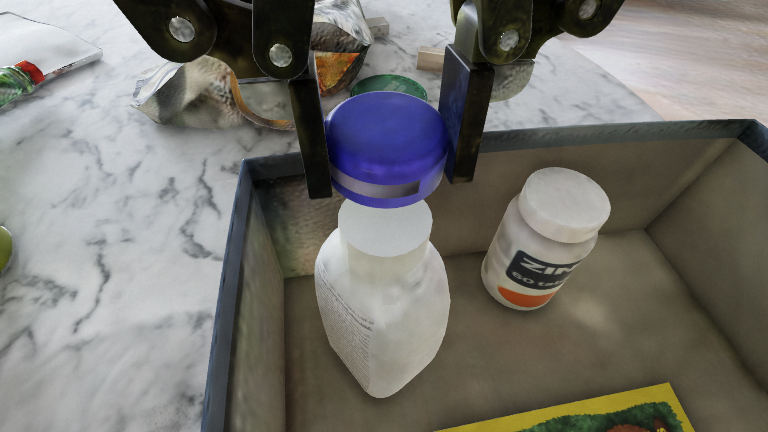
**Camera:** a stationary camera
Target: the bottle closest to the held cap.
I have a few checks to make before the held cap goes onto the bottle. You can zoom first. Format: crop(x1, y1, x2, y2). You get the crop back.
crop(300, 80, 510, 290)
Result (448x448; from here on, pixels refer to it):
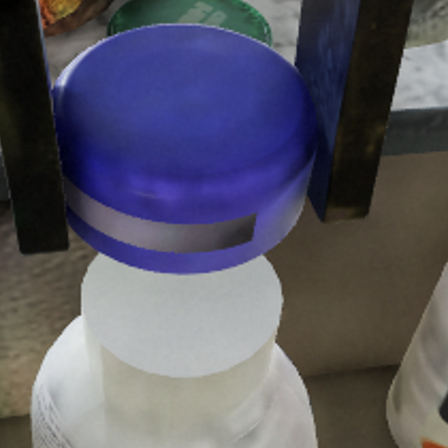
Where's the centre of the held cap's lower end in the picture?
(181, 181)
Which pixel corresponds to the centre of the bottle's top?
(181, 292)
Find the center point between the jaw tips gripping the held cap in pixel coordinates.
(186, 207)
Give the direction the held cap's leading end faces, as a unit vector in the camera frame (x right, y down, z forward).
[-0.04, 0.61, 0.79]
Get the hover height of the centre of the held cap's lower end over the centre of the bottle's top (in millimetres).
24
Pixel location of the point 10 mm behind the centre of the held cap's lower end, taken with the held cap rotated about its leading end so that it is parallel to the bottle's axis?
(183, 133)
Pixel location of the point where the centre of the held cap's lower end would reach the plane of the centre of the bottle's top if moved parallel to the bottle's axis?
(176, 277)
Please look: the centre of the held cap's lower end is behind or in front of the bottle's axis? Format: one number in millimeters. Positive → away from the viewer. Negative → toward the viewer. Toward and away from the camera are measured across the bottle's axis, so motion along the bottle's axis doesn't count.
4
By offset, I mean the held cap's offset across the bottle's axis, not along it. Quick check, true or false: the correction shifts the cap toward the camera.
True
